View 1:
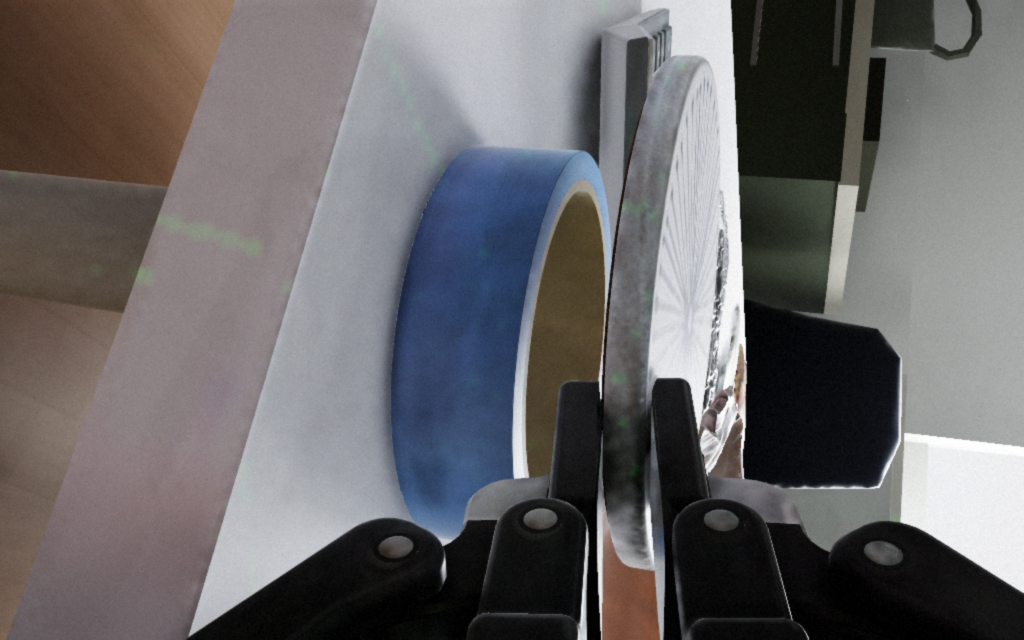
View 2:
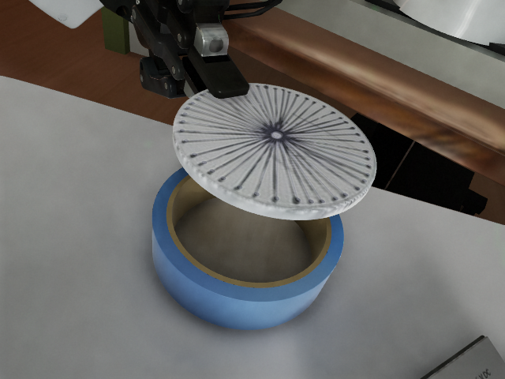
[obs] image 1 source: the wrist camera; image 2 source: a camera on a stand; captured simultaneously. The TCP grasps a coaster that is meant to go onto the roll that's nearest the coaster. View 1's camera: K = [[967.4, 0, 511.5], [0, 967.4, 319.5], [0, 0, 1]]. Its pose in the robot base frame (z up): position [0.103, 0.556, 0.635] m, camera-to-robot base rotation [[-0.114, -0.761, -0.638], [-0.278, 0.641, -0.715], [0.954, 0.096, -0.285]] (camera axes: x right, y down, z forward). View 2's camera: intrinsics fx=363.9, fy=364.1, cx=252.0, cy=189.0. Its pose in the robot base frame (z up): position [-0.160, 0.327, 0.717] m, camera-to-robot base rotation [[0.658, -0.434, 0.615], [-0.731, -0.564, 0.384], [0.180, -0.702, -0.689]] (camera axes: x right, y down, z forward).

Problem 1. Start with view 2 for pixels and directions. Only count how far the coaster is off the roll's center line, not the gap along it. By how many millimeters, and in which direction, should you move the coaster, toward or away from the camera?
29.2 mm toward the camera
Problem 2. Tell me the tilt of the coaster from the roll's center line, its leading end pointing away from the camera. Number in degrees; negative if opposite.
-0.5
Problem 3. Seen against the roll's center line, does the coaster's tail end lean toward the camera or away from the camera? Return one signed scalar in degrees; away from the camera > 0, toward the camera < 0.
0.5
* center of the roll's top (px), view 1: (570, 352)
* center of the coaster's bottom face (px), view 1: (652, 312)
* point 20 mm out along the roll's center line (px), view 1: (653, 361)
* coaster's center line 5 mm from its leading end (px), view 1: (676, 314)
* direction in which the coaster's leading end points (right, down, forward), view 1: [-0.95, -0.09, 0.29]
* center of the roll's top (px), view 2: (251, 214)
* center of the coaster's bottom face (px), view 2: (274, 146)
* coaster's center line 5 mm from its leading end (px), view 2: (276, 138)
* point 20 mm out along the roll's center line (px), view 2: (259, 185)
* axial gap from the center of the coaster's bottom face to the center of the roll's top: 22.6 mm
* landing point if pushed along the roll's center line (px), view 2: (265, 178)
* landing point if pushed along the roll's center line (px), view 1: (547, 302)
